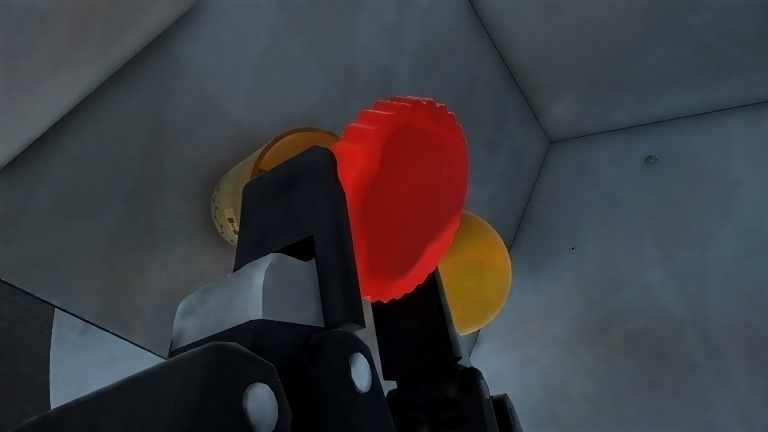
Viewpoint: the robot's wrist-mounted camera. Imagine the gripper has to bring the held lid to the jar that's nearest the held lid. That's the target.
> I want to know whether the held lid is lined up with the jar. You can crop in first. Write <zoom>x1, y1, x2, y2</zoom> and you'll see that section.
<zoom>170, 20, 550, 400</zoom>
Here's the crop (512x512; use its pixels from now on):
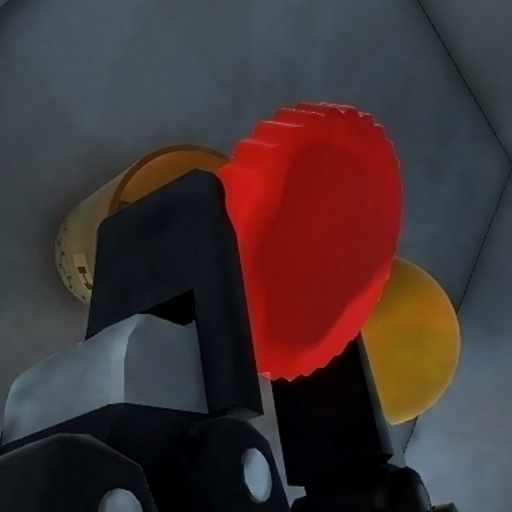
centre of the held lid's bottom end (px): (298, 240)
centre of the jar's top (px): (201, 240)
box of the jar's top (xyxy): [106, 144, 275, 336]
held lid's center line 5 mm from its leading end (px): (318, 247)
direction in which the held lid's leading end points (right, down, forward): [-0.74, -0.27, 0.62]
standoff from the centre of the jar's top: 0.032 m
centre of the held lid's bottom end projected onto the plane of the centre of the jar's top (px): (208, 250)
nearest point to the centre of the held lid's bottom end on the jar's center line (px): (290, 227)
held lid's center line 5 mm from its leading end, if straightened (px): (316, 238)

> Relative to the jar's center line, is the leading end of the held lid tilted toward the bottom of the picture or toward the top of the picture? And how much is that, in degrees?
up, 19°

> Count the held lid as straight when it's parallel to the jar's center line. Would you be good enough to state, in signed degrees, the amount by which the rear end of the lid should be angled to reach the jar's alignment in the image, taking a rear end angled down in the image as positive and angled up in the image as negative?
-19°

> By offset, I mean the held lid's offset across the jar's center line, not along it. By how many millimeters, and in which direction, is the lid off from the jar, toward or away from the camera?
2 mm away from the camera

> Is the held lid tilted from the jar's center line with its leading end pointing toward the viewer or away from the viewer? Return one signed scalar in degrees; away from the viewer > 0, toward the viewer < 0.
-8
